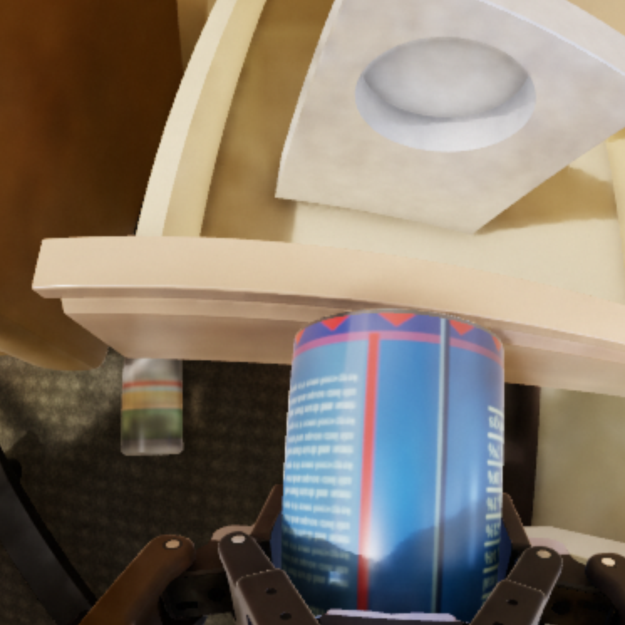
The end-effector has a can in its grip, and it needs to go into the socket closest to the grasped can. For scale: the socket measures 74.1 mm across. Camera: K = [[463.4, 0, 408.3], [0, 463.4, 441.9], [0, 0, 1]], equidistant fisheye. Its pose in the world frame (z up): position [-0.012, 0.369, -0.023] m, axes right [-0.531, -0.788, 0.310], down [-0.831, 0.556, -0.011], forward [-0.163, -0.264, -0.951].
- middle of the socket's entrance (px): (445, 101)
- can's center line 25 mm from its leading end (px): (395, 415)
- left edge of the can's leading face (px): (298, 345)
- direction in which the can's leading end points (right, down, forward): [0.04, -0.99, 0.10]
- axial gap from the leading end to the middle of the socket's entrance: 105.7 mm
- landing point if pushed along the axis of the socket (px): (407, 115)

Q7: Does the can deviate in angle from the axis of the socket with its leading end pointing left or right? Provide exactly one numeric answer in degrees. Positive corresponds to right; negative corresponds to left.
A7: 1

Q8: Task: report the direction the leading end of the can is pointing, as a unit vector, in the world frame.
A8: [0.79, -0.61, -0.08]

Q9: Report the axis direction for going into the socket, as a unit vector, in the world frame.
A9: [0.81, -0.58, 0.00]

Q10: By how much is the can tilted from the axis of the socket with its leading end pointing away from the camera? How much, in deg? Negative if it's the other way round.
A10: 5

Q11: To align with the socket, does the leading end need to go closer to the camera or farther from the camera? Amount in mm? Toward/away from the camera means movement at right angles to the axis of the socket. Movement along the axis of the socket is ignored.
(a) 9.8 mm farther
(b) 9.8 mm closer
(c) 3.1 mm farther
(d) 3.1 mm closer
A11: b
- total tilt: 5 degrees
